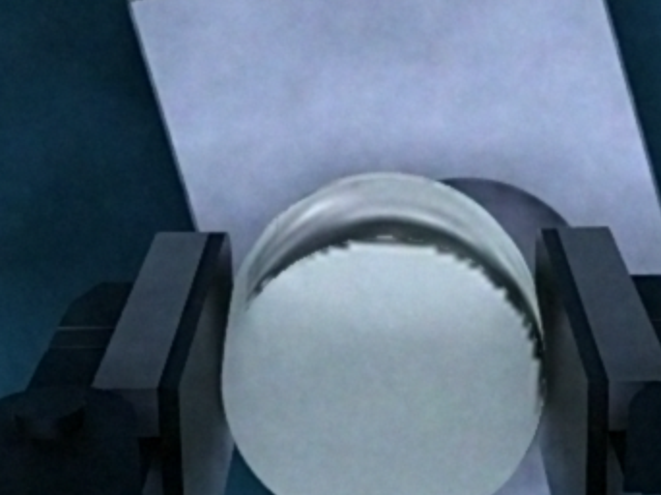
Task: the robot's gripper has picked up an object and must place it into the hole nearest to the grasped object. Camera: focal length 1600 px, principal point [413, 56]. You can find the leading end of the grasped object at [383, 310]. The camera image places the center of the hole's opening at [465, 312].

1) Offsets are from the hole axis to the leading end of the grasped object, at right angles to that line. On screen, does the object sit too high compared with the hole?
Yes
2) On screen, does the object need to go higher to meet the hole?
No
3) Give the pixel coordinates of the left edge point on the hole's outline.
[328, 313]
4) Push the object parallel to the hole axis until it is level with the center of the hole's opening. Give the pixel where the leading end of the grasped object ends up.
[385, 251]
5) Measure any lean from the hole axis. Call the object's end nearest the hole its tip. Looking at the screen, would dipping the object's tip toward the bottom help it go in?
Yes
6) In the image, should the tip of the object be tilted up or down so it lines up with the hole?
down
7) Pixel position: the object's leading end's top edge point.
[383, 170]
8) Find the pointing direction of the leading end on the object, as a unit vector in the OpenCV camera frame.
[-0.02, -0.23, 0.97]
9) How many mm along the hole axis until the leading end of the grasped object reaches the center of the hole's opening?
Unclear from nearly end-on: roughly 12 to 33 mm. A side view would settle it.
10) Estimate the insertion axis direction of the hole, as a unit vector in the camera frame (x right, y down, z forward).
[-0.01, -0.08, 1.00]
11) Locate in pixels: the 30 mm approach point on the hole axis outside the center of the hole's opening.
[477, 382]
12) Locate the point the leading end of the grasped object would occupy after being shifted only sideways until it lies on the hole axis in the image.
[477, 382]
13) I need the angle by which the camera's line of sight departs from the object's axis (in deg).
22
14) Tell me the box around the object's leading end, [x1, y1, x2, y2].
[237, 170, 528, 444]
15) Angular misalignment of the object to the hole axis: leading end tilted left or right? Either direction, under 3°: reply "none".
none
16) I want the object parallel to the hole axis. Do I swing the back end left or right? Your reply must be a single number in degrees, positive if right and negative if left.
-1
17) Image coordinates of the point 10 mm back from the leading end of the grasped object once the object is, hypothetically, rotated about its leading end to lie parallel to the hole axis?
[382, 335]
